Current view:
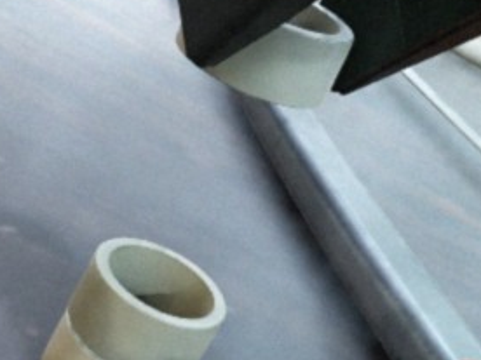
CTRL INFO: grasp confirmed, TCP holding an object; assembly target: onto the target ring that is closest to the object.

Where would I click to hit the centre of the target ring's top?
(162, 280)
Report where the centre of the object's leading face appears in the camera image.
(250, 69)
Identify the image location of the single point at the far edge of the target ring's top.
(177, 252)
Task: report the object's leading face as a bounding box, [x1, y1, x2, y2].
[174, 31, 323, 109]
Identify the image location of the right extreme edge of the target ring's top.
(226, 315)
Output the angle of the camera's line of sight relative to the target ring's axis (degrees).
62
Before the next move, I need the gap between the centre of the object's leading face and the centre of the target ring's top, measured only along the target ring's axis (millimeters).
34.8
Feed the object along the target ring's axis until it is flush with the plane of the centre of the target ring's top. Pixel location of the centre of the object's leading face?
(137, 276)
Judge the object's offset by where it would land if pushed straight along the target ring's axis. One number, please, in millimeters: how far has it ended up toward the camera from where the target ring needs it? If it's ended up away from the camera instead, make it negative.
+2.6 mm
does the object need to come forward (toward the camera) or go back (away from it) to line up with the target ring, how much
back, 2.6 mm
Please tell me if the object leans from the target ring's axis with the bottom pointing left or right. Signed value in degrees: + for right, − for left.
5
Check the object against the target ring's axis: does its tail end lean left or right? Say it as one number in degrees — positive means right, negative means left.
-5
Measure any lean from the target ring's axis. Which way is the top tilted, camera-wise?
Toward the camera.
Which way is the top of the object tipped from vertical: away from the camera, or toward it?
toward
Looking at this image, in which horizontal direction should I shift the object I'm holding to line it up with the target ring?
To the right.
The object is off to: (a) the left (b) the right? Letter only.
a
